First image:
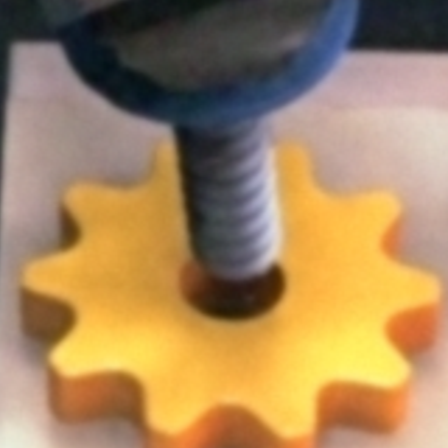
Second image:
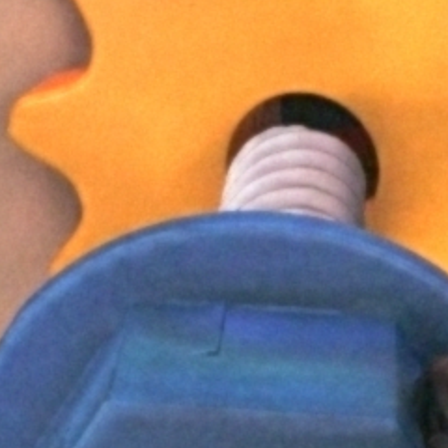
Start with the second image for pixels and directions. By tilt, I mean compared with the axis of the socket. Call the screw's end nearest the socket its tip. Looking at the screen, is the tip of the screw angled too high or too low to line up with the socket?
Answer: Too high

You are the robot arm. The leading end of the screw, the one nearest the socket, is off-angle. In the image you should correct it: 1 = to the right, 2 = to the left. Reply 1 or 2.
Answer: 1

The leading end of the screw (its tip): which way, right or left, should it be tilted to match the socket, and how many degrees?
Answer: Right, 10°

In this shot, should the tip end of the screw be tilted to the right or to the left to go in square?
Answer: It should be tilted to the right.
